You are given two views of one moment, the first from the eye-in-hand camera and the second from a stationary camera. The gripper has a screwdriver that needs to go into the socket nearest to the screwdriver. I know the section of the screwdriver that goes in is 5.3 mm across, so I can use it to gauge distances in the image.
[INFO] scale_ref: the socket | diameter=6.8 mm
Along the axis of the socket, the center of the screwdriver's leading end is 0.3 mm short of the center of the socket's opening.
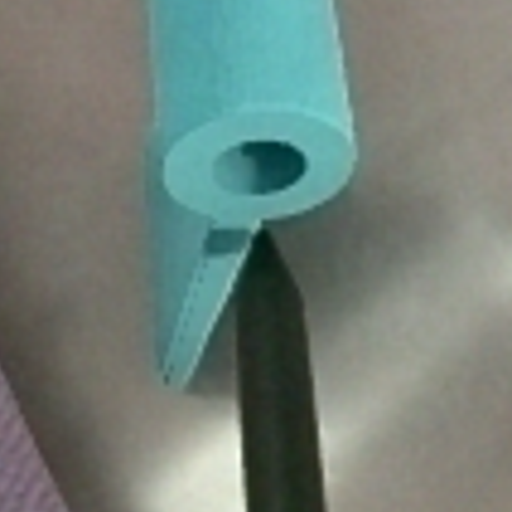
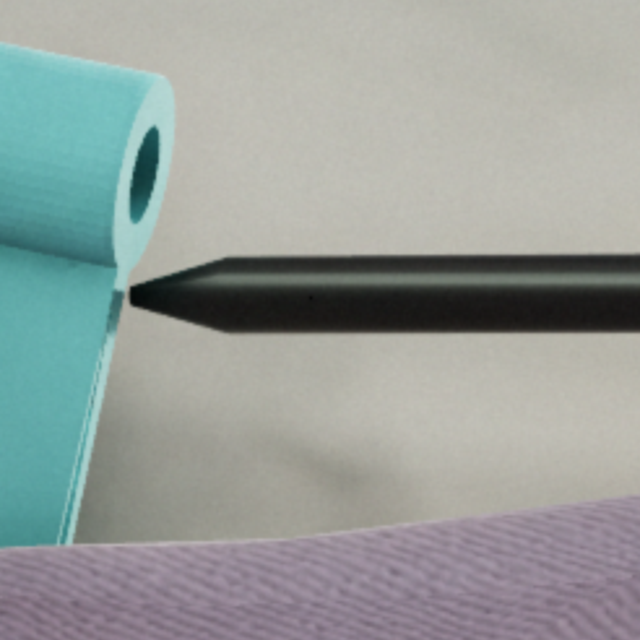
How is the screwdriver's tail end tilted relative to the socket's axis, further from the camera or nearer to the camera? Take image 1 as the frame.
nearer
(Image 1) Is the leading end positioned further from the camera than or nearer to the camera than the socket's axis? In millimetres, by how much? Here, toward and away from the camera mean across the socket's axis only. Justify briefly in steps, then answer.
Image 1: leading end at [262, 236], socket at [258, 168]
Image 2: leading end at [131, 295], socket at [144, 175]
Let g be the gap along the axis, d the offset away from image 1's camera, and s the offset to the right in image 1
s ≈ -0.3 mm
In image 1 it looks 5.0 mm out along the axis: 0.83 g + 0.56 d = 5.0
In image 2 it looks 8.3 mm across the axis (down is positive): 0.96 d - 0.29 s = 8.3
Solving: g = 0.3 mm, d = 8.6 mm
Answer: 8.6 mm further
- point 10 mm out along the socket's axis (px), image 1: [272, 293]
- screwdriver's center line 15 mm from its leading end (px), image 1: [276, 395]
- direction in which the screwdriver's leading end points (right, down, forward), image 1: [-0.02, -0.78, 0.63]
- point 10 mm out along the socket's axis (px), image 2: [285, 204]
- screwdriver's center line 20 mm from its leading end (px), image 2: [414, 294]
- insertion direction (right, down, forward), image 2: [-0.96, -0.19, 0.21]
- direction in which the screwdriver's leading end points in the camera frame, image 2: [-0.96, 0.02, 0.27]
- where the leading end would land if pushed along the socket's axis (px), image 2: [127, 295]
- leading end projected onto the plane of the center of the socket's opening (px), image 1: [261, 232]
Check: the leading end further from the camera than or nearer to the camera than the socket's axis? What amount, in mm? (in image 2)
2.3 mm further
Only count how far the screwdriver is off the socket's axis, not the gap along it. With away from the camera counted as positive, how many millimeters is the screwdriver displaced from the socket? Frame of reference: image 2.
2.3 mm
